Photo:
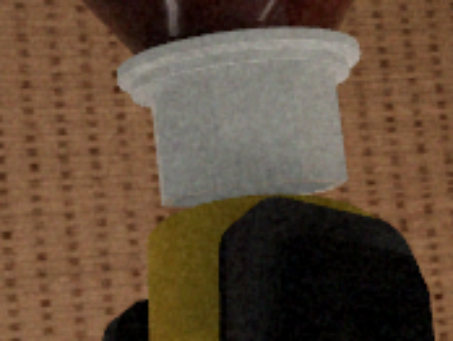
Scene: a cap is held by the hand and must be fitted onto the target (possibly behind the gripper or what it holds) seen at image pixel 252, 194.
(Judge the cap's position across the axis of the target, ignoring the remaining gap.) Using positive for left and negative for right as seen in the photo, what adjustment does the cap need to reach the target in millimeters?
+0.7 mm
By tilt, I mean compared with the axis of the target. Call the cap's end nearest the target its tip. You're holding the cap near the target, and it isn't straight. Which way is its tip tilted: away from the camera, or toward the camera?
away
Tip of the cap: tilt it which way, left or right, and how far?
3° to the left
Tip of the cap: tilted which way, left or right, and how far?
3° to the right
